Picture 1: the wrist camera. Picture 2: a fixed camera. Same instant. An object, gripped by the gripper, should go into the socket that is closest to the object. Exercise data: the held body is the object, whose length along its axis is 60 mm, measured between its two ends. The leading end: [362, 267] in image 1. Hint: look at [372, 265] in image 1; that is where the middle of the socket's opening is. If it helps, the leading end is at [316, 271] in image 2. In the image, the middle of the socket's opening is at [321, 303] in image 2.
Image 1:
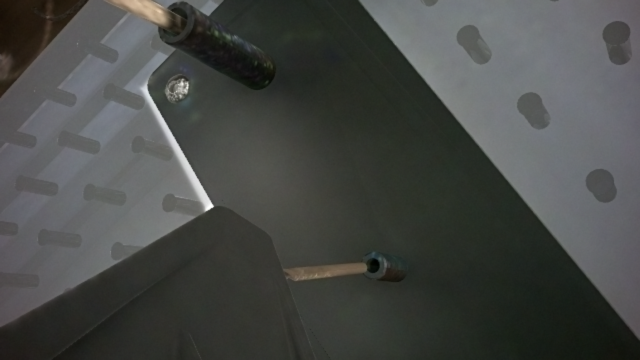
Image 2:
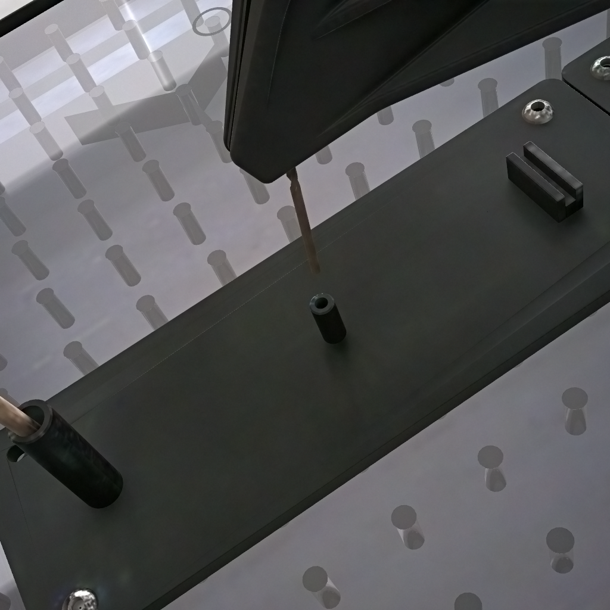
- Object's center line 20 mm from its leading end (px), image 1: [320, 272]
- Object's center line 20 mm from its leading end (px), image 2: [303, 218]
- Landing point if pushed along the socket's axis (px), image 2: [326, 295]
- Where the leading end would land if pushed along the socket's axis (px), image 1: [381, 270]

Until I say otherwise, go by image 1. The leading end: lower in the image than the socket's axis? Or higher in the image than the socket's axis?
Lower

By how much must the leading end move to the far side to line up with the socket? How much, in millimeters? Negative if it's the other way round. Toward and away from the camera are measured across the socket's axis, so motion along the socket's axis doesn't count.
2

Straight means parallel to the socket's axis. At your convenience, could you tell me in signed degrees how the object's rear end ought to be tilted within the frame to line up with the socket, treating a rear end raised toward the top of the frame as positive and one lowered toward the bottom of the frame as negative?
+5.4°

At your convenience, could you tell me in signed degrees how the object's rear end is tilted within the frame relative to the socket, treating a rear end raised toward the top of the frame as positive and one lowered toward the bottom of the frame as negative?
-5.4°
